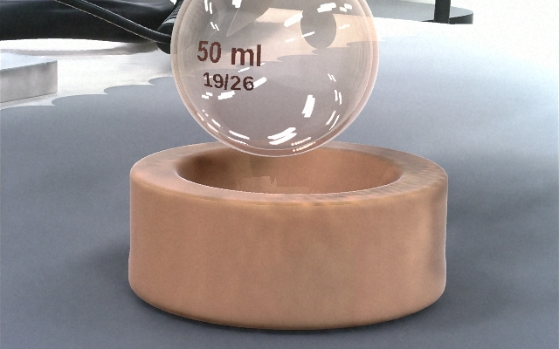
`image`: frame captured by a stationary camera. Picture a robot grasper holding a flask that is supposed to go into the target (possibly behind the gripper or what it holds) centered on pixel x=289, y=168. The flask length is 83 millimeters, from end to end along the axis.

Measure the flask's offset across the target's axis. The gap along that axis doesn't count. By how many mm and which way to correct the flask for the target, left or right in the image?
3.6 mm right

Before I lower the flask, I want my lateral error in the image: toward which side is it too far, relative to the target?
The left.

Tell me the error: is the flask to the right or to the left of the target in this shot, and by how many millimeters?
To the left, 3.6 millimeters

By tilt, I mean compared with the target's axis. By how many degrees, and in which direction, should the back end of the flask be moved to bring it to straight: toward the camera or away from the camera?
1.8°, away from the camera

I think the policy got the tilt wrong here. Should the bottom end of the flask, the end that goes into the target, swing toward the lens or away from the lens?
toward

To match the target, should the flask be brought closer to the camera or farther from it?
Farther
